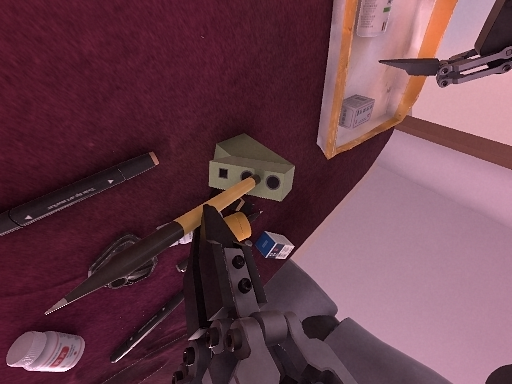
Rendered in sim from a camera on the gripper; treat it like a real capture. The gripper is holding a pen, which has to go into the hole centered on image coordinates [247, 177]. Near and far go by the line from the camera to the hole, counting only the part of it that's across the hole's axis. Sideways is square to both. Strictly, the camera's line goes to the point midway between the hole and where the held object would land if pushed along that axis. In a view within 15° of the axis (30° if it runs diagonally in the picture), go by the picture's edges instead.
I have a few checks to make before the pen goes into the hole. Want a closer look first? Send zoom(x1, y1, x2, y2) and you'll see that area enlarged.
zoom(210, 130, 310, 230)
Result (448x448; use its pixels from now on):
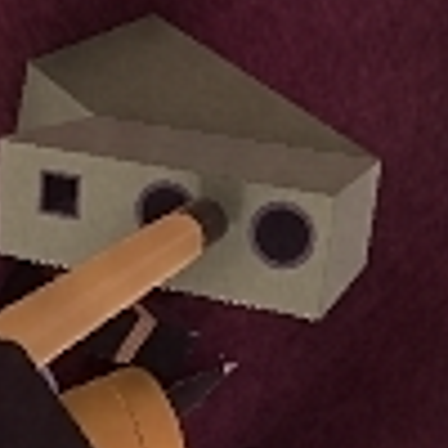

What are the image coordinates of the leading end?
[207, 220]

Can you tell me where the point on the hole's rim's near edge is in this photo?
[188, 202]

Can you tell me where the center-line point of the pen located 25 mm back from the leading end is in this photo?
[146, 259]

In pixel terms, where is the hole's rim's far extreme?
[145, 225]

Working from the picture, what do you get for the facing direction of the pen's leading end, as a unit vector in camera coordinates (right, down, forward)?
[0.41, -0.31, 0.86]

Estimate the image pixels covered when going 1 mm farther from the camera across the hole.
4.7

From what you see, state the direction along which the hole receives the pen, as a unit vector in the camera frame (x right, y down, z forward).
[0.34, -0.25, 0.90]

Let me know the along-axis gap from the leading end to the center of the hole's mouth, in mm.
0.6

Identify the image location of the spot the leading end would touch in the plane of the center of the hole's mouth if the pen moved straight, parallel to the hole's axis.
[208, 219]

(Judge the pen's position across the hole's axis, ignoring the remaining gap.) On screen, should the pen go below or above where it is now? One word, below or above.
above

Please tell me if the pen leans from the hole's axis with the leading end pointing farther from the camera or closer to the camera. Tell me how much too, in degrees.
5 degrees closer

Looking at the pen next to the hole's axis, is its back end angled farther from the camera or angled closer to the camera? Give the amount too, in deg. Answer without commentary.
5 degrees farther

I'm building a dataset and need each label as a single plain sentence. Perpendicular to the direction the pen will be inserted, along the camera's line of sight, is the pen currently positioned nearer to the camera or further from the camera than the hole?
It is positioned nearer to the camera.
